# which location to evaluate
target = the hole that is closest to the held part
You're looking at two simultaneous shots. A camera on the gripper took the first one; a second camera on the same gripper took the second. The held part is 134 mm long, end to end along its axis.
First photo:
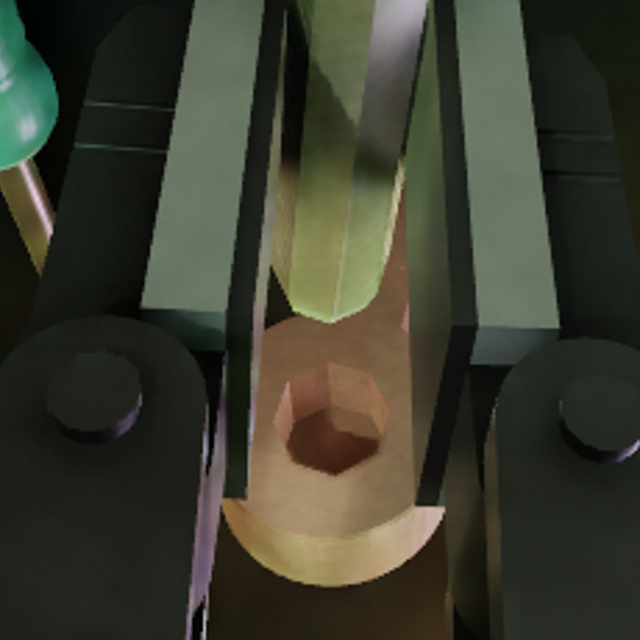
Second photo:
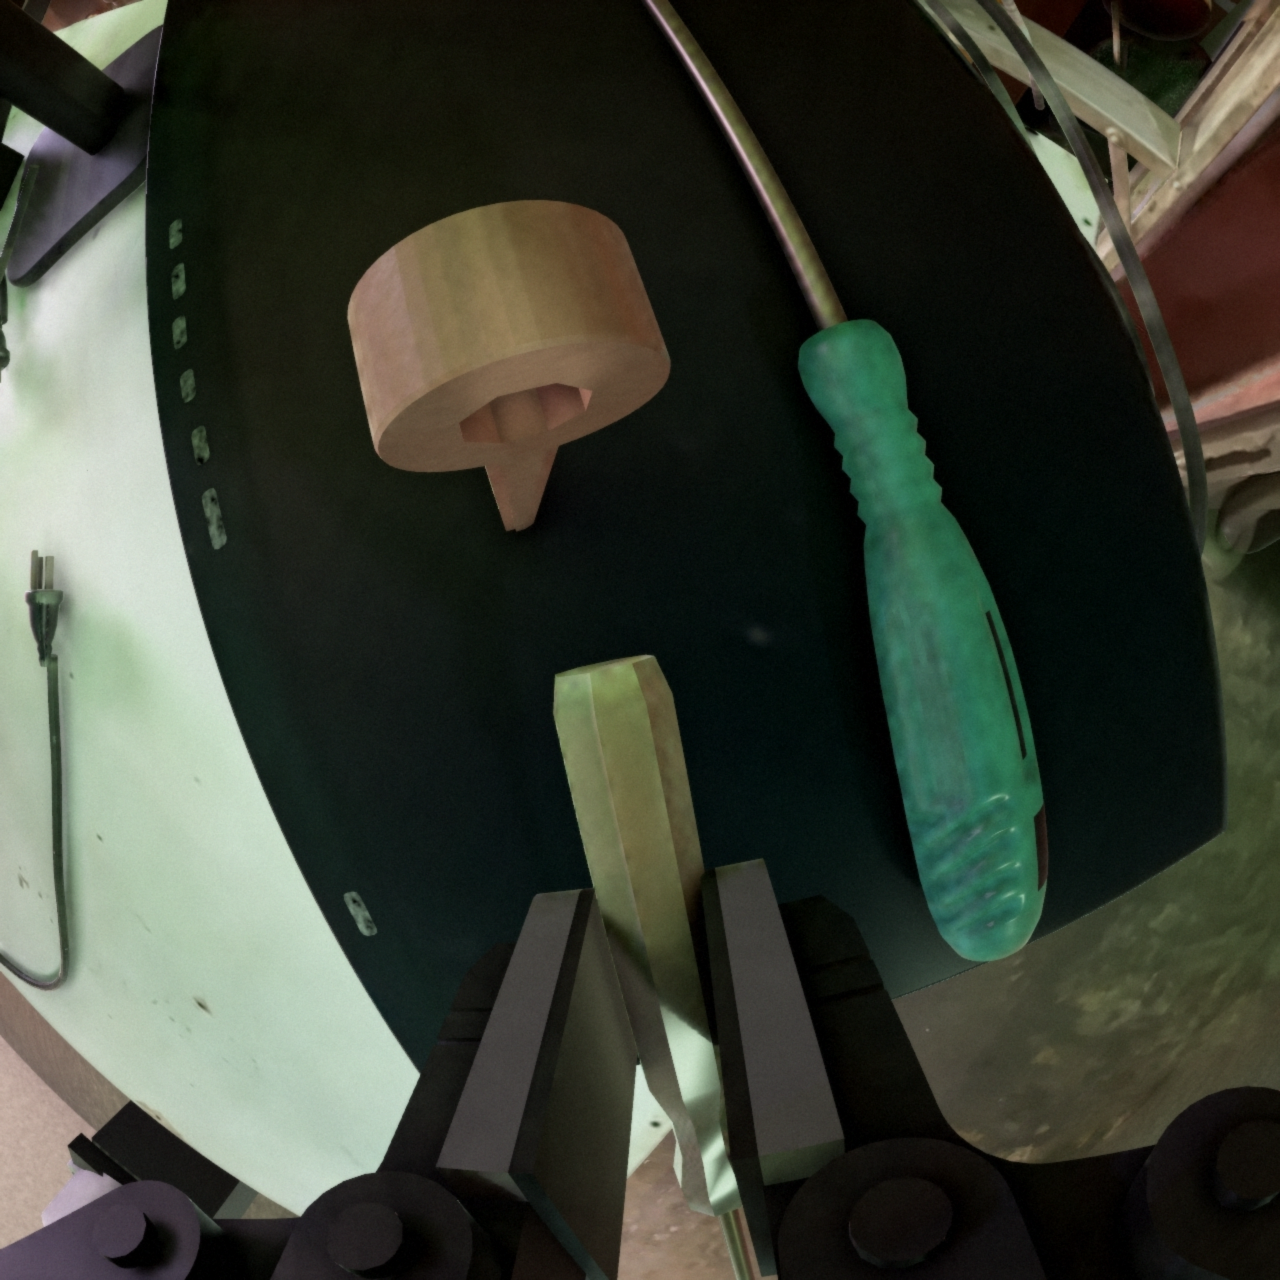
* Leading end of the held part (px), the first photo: (326, 275)
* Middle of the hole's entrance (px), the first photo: (331, 417)
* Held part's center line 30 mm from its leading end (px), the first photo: (345, 96)
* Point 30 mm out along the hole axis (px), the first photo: (319, 277)
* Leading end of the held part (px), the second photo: (603, 665)
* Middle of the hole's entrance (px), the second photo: (525, 415)
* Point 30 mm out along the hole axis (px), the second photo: (621, 728)
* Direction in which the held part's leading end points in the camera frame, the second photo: [-0.20, -0.98, -0.04]
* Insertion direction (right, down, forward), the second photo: [-0.29, -0.95, -0.06]
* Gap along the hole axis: 24.4 mm
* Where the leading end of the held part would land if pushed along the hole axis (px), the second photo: (530, 426)
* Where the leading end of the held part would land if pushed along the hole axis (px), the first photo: (335, 387)
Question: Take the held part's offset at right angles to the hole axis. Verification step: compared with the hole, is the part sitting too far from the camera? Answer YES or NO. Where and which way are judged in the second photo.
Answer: YES
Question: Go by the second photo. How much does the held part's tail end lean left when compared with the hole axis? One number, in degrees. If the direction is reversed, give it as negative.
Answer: 5.7
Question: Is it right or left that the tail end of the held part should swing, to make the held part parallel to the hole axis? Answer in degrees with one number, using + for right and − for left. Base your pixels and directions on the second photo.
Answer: 5.7
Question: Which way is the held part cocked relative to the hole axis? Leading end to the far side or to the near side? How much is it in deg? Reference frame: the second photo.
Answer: Far side, 0.7 deg
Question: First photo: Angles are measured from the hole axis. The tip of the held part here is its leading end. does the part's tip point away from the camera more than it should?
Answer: yes
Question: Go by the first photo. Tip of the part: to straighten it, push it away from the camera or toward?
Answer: Toward
